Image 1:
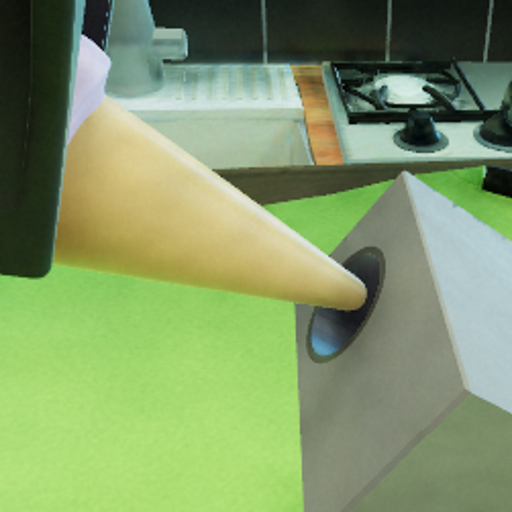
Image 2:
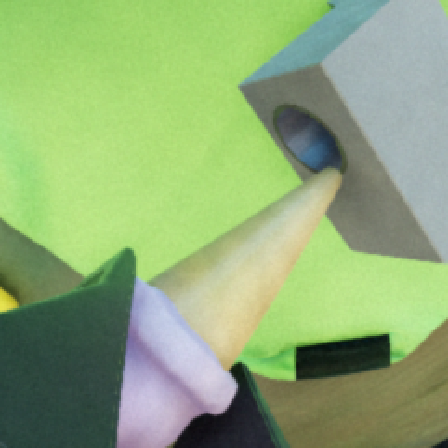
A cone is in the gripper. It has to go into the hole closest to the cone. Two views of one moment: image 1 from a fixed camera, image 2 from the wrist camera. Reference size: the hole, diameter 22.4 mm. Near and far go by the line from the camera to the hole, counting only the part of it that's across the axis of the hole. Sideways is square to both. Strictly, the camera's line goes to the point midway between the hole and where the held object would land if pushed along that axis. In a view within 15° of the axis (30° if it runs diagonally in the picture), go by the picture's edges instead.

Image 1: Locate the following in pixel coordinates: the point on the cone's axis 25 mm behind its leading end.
(242, 248)

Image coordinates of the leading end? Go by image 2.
(337, 170)

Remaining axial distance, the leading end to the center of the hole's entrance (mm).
2 mm

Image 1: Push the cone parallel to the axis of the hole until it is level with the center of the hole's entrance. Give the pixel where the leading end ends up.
(372, 304)

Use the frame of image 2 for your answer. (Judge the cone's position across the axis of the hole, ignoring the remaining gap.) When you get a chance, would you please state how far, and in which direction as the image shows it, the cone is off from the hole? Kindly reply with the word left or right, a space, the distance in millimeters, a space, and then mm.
right 11 mm

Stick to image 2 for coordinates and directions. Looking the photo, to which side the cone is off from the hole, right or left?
Right

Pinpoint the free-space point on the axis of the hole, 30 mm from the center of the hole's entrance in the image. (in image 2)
(233, 216)

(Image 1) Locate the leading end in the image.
(364, 299)

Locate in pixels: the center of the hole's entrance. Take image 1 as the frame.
(344, 303)

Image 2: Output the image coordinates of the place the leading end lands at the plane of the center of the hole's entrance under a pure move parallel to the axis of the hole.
(342, 166)

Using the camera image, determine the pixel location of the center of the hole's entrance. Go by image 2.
(308, 142)

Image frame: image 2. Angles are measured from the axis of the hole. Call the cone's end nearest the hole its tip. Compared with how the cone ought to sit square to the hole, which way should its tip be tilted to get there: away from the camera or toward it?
Away from the camera

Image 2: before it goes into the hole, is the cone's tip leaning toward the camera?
yes

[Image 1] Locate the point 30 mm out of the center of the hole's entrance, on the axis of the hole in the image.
(212, 232)

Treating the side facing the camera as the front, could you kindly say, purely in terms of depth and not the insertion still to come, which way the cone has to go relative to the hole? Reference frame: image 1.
Toward the back
